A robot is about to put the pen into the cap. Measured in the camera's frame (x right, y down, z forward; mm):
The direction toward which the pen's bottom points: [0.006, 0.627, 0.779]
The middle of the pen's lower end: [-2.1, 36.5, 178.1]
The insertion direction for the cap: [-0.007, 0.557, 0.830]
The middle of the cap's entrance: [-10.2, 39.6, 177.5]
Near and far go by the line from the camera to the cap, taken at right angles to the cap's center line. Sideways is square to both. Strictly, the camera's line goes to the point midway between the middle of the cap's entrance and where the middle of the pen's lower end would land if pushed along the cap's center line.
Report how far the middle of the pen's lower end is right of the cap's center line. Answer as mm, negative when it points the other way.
8.2

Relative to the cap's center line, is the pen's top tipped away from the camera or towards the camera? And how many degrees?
Away, 5°

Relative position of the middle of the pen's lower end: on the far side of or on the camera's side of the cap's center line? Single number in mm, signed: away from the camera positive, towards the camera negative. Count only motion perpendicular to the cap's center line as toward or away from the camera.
2.3
